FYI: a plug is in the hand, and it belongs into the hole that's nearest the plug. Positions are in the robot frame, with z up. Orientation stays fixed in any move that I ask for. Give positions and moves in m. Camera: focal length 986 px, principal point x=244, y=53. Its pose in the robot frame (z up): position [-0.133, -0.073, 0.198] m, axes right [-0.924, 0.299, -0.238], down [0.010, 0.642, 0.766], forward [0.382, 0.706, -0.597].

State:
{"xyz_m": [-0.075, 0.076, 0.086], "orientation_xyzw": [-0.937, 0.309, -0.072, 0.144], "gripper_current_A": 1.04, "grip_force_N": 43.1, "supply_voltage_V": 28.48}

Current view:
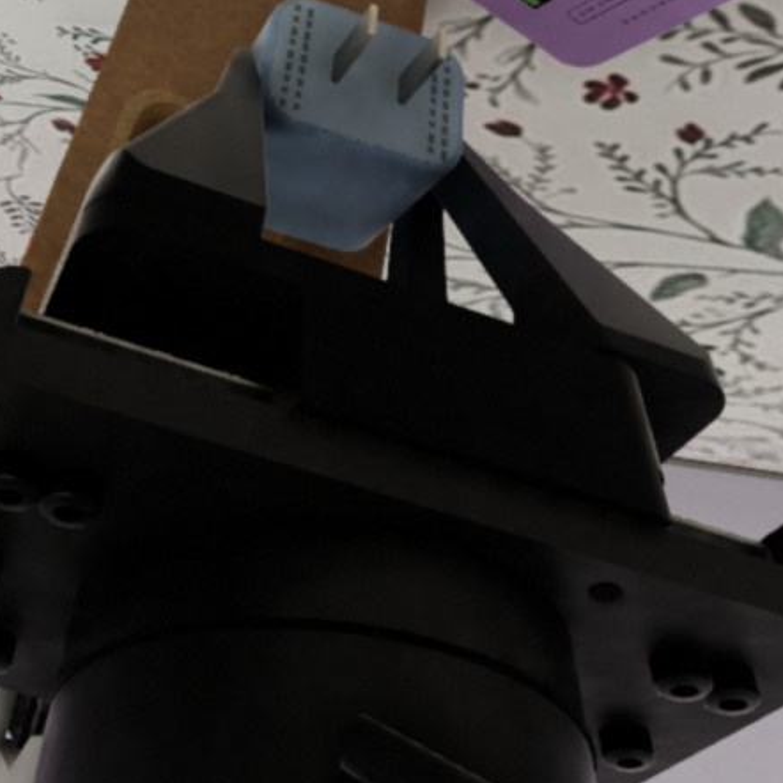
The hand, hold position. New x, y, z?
[-0.075, 0.076, 0.086]

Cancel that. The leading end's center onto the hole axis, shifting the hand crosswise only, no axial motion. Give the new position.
[-0.064, 0.068, 0.084]
